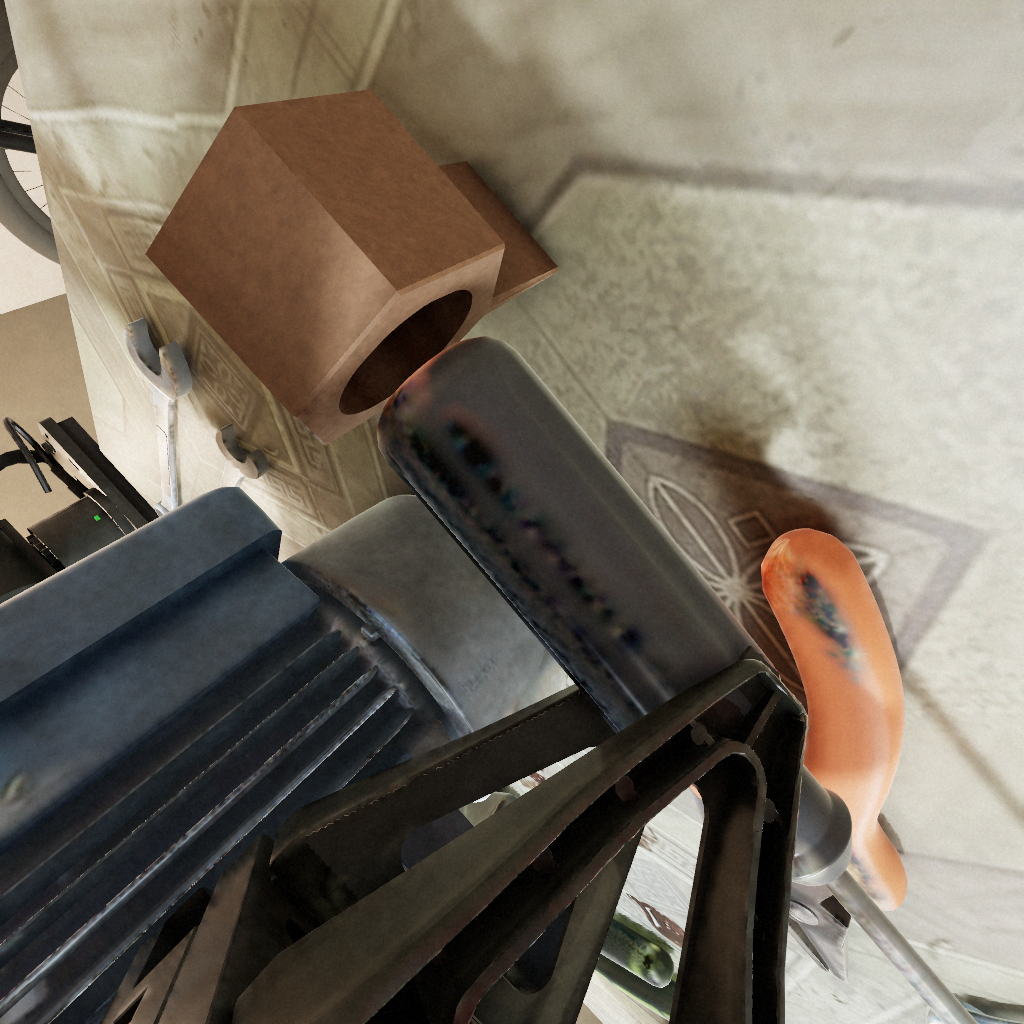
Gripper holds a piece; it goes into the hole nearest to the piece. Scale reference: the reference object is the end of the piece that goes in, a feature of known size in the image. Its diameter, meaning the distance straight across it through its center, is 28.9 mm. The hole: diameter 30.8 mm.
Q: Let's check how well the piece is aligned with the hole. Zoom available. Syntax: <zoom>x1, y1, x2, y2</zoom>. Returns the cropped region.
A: <zoom>190, 130, 730, 670</zoom>
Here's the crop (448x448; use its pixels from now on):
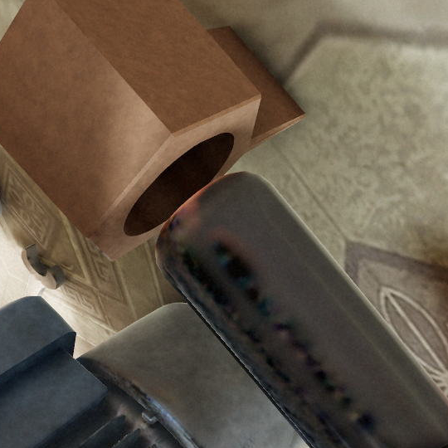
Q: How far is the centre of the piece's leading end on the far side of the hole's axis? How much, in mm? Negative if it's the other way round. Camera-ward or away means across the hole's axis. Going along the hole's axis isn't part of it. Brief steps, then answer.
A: Leading end at (196, 204), hole at (180, 187)
Gap along the axis ≈ 6.1 mm
Pushed straight in, it lands at (175, 182)
Its miss has a component of 6.9 px to the near side
Scale that way ≈ 1.35 px/mm
Offset = 6.9 / 1.35 = 5.1 mm
=> -5.1
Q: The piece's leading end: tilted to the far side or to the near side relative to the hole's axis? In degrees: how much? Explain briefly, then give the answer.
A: If it were straight, the piece would be seen about 78° from end-on
It's seen about 78° from end-on
Its tail end leans 78 - 78 = 0°
=> 0 deg
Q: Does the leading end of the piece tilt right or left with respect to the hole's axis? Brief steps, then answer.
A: Leading end at (196, 204)
50 mm back along its center line: (351, 392)
If it were straight, that would be at (358, 387)
The difference has a component of 8.4 px left
At about 4.82 px/mm, that's 8.4 / 4.82 = 1.7 mm
Its tail end leans asin(1.7 / 50) = 2° that way, so its leading end points right
=> Right
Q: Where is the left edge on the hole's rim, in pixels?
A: (126, 236)
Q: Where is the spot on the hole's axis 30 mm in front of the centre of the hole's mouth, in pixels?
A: (274, 292)
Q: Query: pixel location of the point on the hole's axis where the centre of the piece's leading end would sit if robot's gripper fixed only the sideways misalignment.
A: (199, 208)
